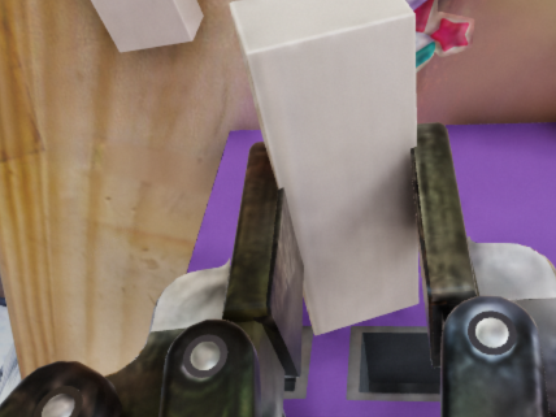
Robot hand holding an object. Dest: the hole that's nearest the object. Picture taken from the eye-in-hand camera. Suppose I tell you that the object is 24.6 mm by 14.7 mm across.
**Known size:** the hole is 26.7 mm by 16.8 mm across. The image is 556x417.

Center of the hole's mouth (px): x=412, y=362
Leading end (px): x=358, y=293
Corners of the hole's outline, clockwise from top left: x=361, y=332, x=462, y=333, x=467, y=394, x=358, y=392
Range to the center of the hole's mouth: 16.7 cm
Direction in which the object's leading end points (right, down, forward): [0.08, 0.70, 0.71]
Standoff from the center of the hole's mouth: 26.3 mm
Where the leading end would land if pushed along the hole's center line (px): x=365, y=351

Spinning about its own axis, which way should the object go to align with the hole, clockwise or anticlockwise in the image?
It should go clockwise.

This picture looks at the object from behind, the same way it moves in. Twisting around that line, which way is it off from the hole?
Counterclockwise.

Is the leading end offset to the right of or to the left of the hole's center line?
Left

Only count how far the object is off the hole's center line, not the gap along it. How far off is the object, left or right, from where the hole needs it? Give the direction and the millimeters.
11.7 mm left

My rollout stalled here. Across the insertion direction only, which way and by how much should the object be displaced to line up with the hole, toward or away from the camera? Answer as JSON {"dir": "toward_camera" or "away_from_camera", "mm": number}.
{"dir": "toward_camera", "mm": 3.9}

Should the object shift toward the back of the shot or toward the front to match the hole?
Toward the front

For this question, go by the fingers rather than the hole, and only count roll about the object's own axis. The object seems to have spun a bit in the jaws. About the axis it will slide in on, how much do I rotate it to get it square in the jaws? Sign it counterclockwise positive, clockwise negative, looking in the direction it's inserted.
-16°

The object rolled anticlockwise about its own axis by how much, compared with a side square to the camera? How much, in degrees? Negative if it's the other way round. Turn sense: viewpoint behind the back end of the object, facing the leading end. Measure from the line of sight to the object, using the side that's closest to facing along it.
11

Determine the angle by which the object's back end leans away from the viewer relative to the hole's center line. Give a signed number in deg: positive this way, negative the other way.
-1
